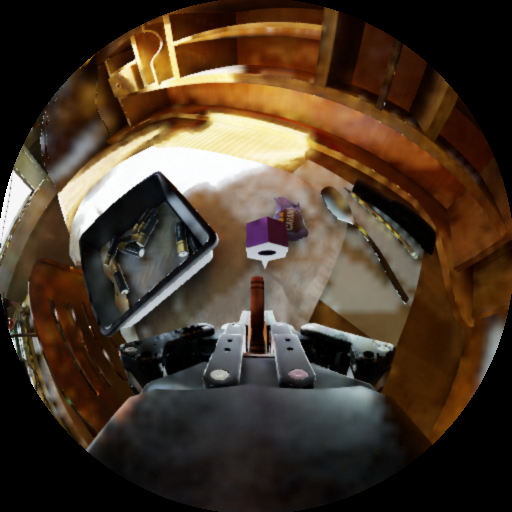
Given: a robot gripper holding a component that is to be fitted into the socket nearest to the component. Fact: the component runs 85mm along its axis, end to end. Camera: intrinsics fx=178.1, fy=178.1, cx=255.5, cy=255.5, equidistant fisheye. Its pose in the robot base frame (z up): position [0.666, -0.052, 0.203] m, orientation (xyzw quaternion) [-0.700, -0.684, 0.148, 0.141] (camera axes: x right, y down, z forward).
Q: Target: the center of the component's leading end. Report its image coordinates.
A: [257, 277]

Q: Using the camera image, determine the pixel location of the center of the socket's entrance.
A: [267, 252]

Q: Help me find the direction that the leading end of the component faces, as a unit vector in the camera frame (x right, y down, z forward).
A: [0.00, -0.89, 0.46]

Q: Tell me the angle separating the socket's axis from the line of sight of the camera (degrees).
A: 66

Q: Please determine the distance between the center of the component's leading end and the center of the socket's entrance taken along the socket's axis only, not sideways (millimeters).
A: 22

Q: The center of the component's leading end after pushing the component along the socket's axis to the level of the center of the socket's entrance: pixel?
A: [256, 256]

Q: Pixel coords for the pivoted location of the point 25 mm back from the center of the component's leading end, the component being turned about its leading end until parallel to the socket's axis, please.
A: [257, 303]

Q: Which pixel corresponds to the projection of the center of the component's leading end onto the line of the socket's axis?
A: [268, 274]

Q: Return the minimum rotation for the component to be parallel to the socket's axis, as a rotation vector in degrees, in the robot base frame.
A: [0, 4, 1]

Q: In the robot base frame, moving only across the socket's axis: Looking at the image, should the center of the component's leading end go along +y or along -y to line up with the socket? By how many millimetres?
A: 10 mm +y

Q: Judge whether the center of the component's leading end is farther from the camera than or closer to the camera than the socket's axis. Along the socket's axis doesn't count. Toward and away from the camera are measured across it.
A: farther
